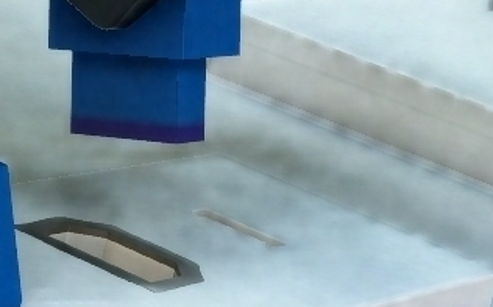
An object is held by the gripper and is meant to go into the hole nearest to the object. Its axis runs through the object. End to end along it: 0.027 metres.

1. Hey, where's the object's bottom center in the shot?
[141, 136]

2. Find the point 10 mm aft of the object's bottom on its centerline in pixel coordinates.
[143, 56]

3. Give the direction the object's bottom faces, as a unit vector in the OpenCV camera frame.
[-0.03, 0.99, 0.10]

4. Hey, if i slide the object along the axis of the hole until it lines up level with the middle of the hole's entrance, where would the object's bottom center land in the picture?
[115, 250]

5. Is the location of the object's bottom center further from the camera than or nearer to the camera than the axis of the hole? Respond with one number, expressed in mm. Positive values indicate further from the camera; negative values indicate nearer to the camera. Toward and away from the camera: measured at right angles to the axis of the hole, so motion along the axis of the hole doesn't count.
0.0

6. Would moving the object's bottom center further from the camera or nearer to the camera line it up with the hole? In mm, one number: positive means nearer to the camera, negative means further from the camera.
0.0

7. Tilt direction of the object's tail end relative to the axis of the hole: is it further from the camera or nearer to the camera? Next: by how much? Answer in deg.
9 degrees further
